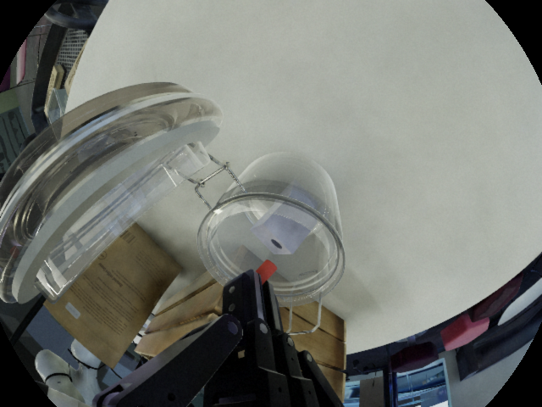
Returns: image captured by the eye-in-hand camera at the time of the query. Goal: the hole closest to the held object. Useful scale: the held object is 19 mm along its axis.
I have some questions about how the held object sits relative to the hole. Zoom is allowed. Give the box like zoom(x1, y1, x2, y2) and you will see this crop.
zoom(240, 220, 340, 320)
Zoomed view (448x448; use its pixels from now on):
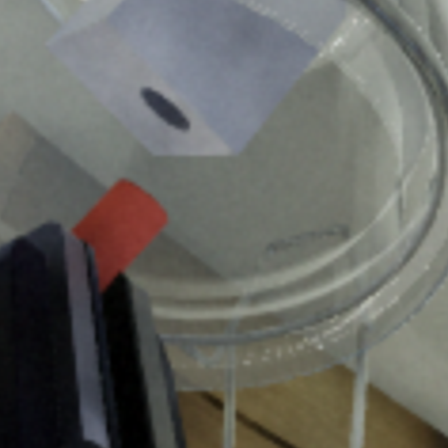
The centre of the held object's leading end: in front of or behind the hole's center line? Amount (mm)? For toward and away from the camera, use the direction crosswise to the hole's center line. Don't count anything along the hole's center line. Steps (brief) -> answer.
Leading end at (145, 198), hole at (165, 109)
Gap along the axis ≈ 15.5 mm
Pushed straight in, it lands at (210, 120)
Its miss has a component of 20.9 px toward the viewer
Scale that way ≈ 2.05 px/mm
Offset = 20.9 / 2.05 = 10.2 mm
Answer: In front, 10.2 mm
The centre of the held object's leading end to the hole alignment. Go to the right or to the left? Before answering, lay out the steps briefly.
Leading end at (145, 198), hole at (165, 109)
Gap along the axis ≈ 15.5 mm
Pushed straight in, it lands at (210, 120)
Its miss has a component of 41.9 px to the right
Scale that way ≈ 6.45 px/mm
Offset = 41.9 / 6.45 = 6.5 mm
Answer: Left
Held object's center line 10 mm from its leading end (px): (100, 250)
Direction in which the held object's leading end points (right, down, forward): [0.64, -0.65, 0.42]
